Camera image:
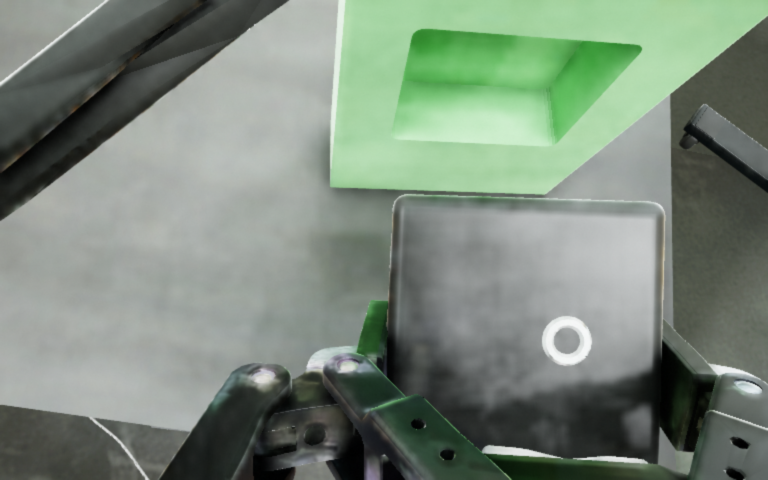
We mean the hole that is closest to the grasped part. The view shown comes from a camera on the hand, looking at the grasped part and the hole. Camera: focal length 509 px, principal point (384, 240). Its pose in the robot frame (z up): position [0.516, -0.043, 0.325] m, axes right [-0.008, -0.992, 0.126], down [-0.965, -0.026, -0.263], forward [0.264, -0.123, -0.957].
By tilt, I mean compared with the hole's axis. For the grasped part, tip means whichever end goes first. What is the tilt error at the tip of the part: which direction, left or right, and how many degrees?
Right, 6°
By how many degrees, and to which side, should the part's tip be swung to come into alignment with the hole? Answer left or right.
6 degrees, left
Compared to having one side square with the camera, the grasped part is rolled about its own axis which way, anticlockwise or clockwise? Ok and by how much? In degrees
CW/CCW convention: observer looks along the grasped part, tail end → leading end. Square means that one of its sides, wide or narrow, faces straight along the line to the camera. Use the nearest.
clockwise, 10°
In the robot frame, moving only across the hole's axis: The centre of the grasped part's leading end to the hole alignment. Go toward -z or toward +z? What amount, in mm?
-z, 6.1 mm
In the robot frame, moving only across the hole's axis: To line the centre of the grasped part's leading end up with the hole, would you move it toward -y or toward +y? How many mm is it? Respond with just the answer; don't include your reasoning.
-y, 1.2 mm
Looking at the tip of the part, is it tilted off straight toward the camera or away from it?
Toward
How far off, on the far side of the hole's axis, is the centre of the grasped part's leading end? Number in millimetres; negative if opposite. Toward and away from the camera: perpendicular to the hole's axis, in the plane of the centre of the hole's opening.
-6.1
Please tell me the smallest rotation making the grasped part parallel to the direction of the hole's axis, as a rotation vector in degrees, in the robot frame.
[0, 13, 2]
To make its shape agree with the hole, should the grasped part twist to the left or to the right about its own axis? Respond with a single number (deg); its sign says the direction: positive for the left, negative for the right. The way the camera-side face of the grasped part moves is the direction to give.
-11
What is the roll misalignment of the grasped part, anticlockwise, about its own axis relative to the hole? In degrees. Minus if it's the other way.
11
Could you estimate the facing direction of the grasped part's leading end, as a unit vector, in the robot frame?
[0.98, -0.02, 0.22]
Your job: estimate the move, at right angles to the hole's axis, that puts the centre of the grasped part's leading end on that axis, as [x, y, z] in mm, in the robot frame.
[0.0, -1.2, -6.1]
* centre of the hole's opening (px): (498, 99)
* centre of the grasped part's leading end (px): (510, 210)
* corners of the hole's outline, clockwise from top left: (415, 27), (655, 46), (552, 146), (383, 138)
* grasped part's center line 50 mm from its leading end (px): (506, 359)
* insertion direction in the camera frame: [-0.01, -0.96, 0.26]
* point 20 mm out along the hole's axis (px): (502, 148)
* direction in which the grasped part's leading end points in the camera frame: [0.04, -1.00, 0.05]
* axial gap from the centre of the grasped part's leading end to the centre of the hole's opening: 46.1 mm
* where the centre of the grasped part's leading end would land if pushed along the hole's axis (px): (500, 90)
